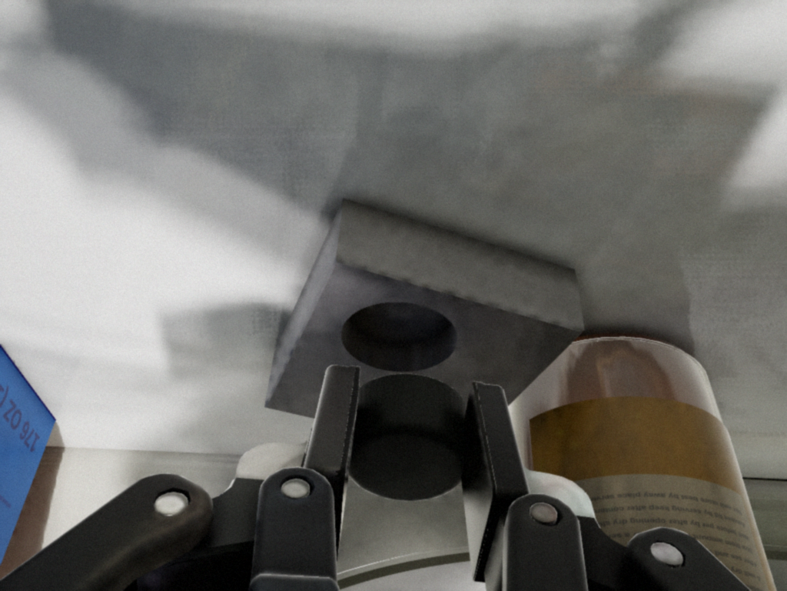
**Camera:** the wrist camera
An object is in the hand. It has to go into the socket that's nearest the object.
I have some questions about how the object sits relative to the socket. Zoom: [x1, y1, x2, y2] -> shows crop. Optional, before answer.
[260, 240, 530, 510]
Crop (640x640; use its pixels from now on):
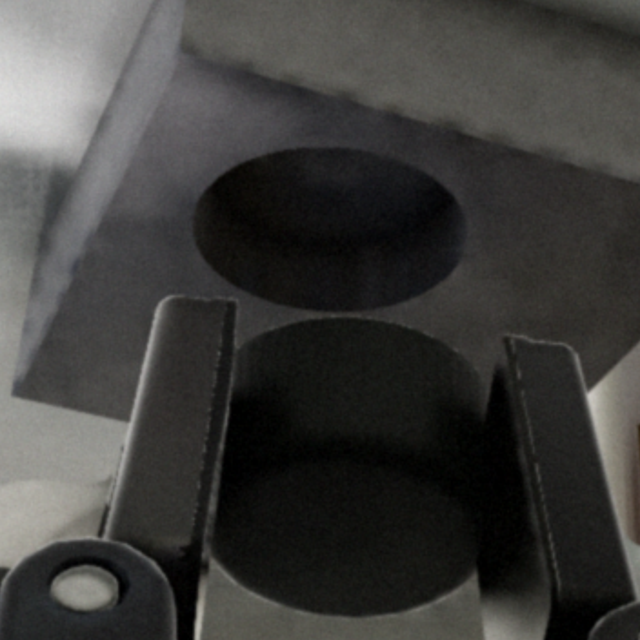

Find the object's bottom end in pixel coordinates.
(349, 413)

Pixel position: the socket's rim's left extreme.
(191, 228)

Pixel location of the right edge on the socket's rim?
(468, 240)

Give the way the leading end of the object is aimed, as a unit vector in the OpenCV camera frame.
[0.05, -0.66, 0.75]

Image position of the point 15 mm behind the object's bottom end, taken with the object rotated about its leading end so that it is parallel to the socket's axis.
(344, 553)

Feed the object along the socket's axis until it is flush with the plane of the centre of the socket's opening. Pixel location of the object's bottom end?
(355, 233)

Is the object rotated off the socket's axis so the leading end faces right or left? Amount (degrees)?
Right, 1°

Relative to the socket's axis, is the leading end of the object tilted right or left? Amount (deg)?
Right, 1°

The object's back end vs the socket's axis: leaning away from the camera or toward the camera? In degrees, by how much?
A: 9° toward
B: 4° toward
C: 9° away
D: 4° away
A

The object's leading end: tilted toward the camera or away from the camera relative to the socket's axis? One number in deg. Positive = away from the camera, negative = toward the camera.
9

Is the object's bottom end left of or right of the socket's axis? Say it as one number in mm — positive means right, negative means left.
3

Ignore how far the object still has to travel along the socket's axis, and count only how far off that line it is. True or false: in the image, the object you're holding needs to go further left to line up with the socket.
True

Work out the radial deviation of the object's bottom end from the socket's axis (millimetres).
3 mm
